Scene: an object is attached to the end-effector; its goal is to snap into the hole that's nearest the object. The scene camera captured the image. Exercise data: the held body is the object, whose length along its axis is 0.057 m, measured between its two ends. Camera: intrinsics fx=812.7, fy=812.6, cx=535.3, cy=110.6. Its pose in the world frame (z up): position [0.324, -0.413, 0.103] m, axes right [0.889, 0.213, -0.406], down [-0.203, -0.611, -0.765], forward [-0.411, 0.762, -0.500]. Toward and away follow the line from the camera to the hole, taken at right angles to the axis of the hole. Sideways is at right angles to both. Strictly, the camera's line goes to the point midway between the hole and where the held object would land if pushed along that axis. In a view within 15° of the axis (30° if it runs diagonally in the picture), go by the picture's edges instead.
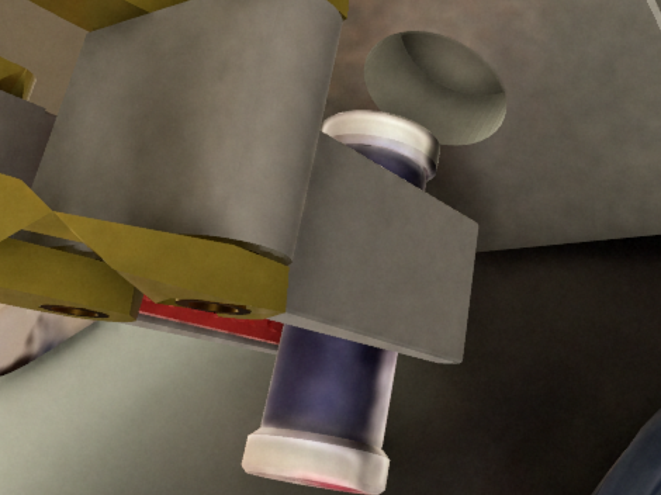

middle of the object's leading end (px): (381,136)
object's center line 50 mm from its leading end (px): (302,426)
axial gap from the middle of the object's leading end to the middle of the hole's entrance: 4.4 mm
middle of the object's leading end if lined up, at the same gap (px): (423,107)
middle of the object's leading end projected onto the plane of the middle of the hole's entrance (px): (391,121)
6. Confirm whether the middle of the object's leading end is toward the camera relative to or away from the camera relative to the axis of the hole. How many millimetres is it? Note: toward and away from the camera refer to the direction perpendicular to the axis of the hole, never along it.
away, 13.1 mm
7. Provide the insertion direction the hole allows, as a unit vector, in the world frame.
[0.12, 0.99, 0.00]
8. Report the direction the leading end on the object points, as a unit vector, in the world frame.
[0.11, 0.93, 0.36]
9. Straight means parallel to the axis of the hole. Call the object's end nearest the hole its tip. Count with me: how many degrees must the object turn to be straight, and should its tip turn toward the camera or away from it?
12 degrees, away from the camera.
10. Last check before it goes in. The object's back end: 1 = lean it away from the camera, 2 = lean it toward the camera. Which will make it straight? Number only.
2
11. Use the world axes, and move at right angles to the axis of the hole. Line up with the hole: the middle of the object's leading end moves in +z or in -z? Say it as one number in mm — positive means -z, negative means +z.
-4.8
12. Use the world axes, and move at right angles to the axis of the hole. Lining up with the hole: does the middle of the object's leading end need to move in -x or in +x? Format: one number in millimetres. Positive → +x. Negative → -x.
12.5
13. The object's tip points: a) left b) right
a
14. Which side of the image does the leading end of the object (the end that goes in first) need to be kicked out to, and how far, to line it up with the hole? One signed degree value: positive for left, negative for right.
-17°
